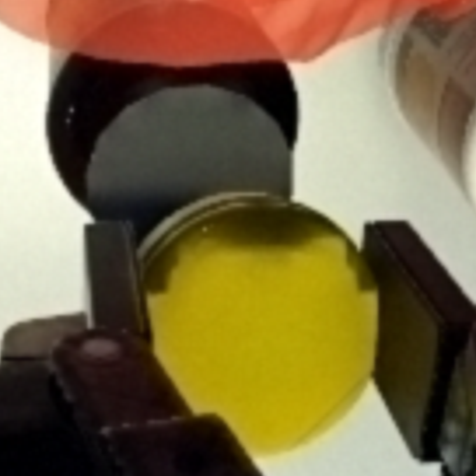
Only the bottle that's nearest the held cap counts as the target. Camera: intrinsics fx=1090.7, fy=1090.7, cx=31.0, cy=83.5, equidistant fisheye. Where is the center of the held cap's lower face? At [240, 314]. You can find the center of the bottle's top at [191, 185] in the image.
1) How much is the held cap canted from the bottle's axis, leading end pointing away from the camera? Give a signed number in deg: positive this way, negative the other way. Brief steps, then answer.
Leading end at [240, 314]
10 mm back along its center line: [252, 328]
If it were straight, that would be at [250, 348]
The difference has a component of 16.4 px toward the camera
At about 5.39 px/mm, that's 16.4 / 5.39 = 3.0 mm
Its back end leans asin(3.0 / 10) = 17° that way, so its leading end points away from the camera
Final answer: 17
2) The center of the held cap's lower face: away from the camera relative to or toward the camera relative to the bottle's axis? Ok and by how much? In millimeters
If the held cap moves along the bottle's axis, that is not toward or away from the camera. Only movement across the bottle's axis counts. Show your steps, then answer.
Leading end at [240, 314], bottle at [191, 185]
Gap along the axis ≈ 19.3 mm
Pushed straight on, it lands at [223, 257]
Its miss has a component of 78.8 px away from the camera
Scale that way ≈ 5.1 px/mm
Offset = 78.8 / 5.1 = 15.5 mm
Final answer: Away, 15.5 mm
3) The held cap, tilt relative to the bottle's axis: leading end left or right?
Left
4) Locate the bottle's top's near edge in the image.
[162, 90]
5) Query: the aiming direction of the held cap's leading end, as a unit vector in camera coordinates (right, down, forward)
[0.00, 0.00, 1.00]
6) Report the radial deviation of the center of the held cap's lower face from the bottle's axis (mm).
15.5 mm
